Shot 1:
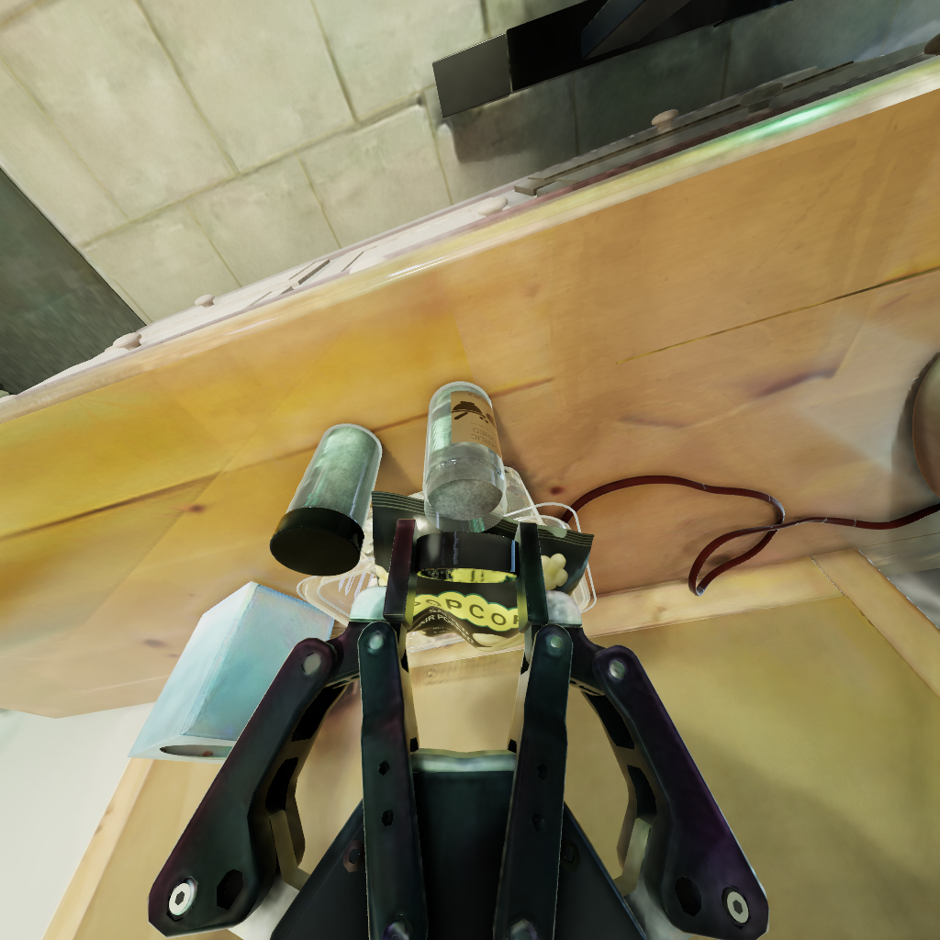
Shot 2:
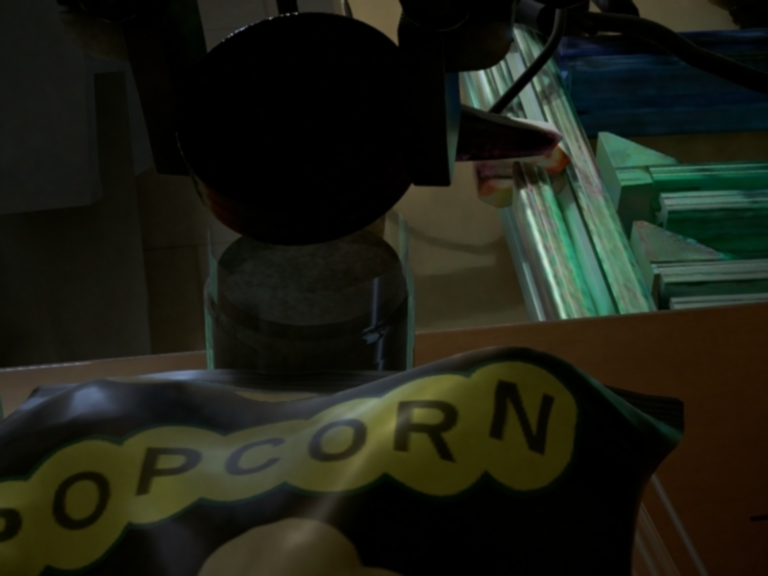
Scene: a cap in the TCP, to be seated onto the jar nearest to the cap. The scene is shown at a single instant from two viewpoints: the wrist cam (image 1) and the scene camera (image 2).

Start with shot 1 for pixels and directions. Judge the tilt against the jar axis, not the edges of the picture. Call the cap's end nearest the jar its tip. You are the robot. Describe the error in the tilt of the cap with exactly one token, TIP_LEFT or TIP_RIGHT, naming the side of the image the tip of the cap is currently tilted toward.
TIP_RIGHT
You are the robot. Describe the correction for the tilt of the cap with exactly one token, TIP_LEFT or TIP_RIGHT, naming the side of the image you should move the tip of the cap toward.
TIP_LEFT
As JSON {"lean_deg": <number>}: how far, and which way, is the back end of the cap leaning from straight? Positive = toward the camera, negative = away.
{"lean_deg": -23.0}
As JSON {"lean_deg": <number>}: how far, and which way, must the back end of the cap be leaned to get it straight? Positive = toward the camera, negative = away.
{"lean_deg": 23.0}
